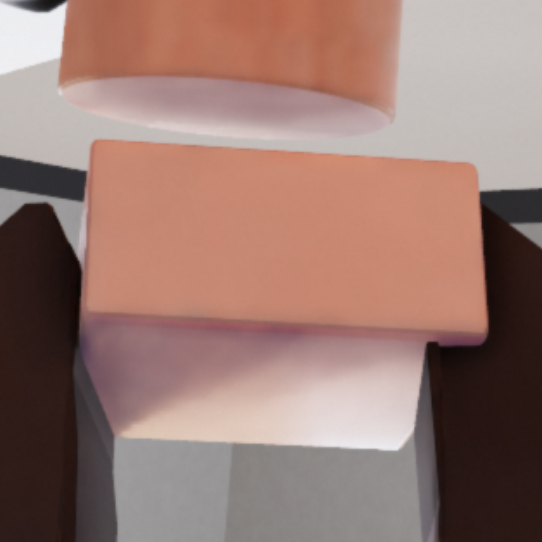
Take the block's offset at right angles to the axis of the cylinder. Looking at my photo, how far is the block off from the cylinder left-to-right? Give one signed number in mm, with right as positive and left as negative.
+4 mm

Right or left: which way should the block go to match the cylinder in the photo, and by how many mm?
Left, 4 mm

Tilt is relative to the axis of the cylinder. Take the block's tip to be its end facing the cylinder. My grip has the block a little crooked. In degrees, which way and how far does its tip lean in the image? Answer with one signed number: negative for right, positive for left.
4°

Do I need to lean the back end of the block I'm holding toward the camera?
No.

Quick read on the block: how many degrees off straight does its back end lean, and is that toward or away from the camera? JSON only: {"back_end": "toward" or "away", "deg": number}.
{"back_end": "toward", "deg": 19}

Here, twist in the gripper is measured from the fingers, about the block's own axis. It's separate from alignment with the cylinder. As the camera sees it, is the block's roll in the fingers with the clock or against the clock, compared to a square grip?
with the clock

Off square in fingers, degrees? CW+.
+11°

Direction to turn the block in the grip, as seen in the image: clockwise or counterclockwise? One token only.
counterclockwise
